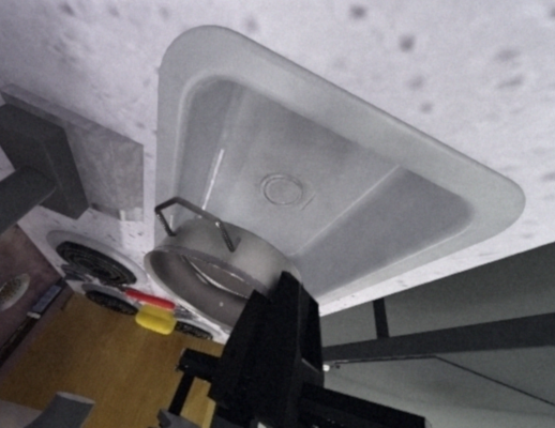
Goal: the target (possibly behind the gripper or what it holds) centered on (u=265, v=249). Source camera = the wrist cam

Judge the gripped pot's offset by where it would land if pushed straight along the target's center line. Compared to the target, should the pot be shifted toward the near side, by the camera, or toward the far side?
Toward the far side, 16.6 mm.
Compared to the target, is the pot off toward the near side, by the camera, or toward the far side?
Toward the near side, 16.6 mm.
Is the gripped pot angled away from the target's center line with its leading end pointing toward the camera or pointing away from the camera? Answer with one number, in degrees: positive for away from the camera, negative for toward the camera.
0
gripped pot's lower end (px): [235, 265]
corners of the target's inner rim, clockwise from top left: [189, 54], [505, 216], [290, 312], [164, 263]
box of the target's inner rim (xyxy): [164, 54, 505, 312]
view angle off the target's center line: 58°
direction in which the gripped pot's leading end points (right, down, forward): [0.39, -0.68, 0.62]
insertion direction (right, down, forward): [0.23, -0.73, 0.64]
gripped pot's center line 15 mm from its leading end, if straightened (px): [228, 286]
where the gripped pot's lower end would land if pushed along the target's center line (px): [245, 232]
